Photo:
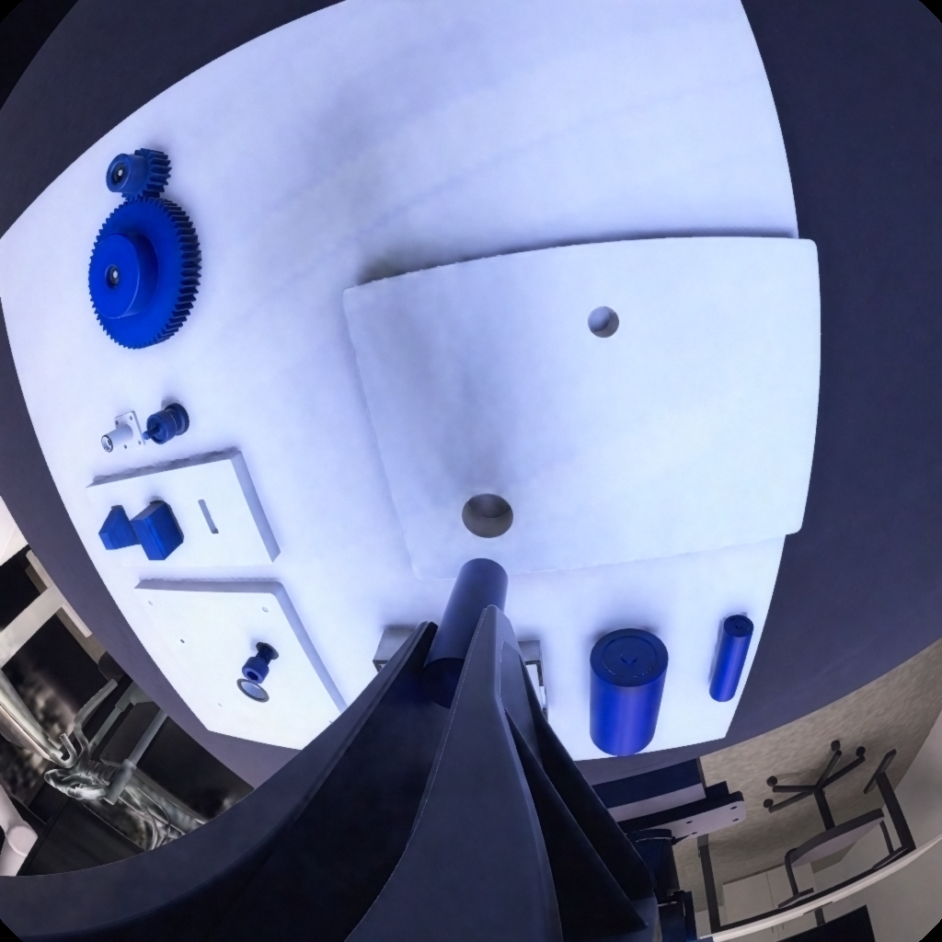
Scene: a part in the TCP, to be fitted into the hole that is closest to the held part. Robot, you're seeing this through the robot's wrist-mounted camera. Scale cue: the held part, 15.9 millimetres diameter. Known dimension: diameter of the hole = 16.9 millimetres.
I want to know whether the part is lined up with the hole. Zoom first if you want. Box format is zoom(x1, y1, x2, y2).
zoom(280, 420, 630, 770)
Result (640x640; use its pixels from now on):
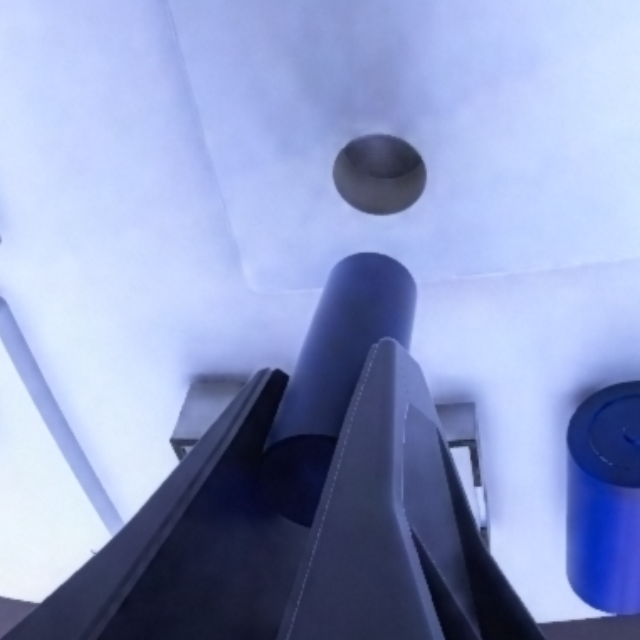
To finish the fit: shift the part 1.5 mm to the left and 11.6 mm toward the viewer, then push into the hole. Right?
Not yet. Tilt the part's tail end 3° to the right and 9° away from the viewer, pivoting on its leading end. Then make that move, and slide it straight in.
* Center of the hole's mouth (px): [379, 176]
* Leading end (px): [371, 292]
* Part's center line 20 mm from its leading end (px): [354, 356]
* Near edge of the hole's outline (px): [385, 134]
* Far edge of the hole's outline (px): [374, 214]
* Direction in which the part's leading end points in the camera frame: [0.14, -0.25, 0.96]
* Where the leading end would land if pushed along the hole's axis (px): [380, 228]
